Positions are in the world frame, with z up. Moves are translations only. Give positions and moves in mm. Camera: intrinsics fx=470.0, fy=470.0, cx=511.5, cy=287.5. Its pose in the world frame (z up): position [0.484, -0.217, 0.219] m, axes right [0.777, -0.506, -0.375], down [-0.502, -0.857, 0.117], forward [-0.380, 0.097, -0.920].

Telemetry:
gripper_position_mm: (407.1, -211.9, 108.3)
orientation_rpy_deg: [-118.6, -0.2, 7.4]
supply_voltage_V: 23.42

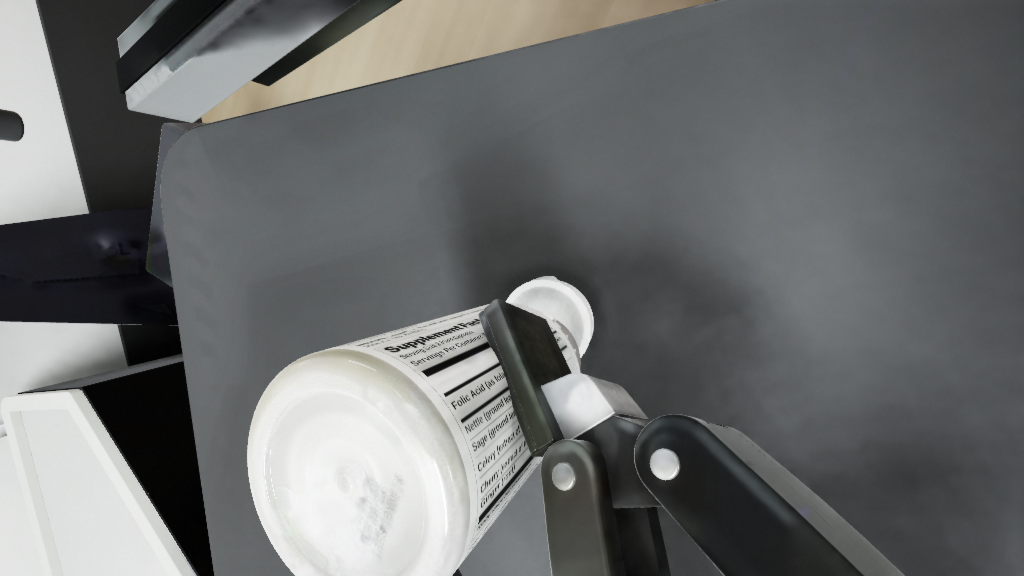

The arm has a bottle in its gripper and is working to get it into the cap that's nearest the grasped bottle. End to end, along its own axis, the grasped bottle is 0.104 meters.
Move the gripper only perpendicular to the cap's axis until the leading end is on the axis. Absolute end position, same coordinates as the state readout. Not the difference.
(406.5, -203.2, 108.3)

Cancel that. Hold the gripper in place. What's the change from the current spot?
(0.0, 0.0, 0.0)
